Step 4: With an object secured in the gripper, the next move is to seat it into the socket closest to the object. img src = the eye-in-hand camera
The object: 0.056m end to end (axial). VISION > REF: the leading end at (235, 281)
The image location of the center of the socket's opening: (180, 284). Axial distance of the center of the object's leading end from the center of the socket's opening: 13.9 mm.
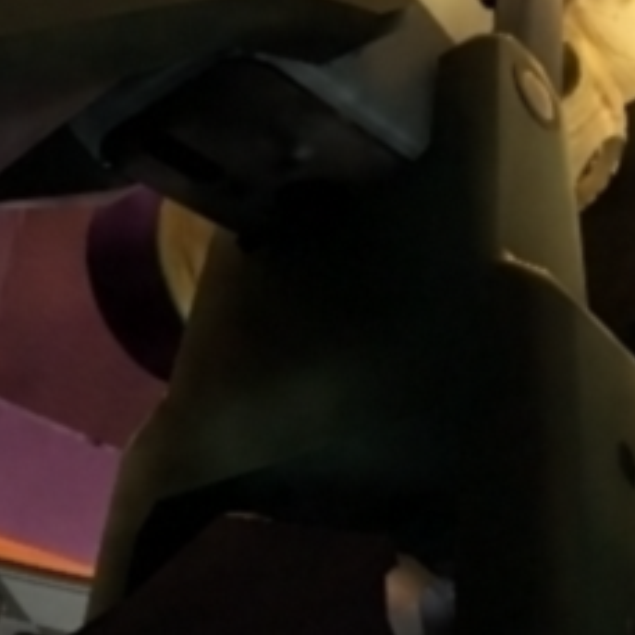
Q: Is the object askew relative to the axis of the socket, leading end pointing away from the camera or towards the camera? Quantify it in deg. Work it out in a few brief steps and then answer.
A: If it were straight, the object would be seen about 52° from end-on
It's seen about 56° from end-on
Its rear end leans 56 - 52 = 4° away from the camera, so its leading end points towards the camera
So: Towards, 4 degrees
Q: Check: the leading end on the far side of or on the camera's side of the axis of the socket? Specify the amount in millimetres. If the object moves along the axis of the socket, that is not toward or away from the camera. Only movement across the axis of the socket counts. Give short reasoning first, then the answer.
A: Leading end at (235, 281), socket at (180, 284)
Gap along the axis ≈ 13.9 mm
Pushed straight in, it lands at (170, 318)
Its miss has a component of 25.7 px towards the camera
Scale that way ≈ 4.55 px/mm
Offset = 25.7 / 4.55 = 5.6 mm
So: Camera's side, 5.6 mm
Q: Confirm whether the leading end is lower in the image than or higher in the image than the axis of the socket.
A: Lower
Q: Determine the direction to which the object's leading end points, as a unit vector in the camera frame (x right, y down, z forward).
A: [-0.83, 0.47, 0.31]
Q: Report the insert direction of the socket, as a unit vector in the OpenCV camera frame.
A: [-0.81, 0.45, 0.38]
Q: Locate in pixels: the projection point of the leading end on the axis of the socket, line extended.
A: (244, 247)
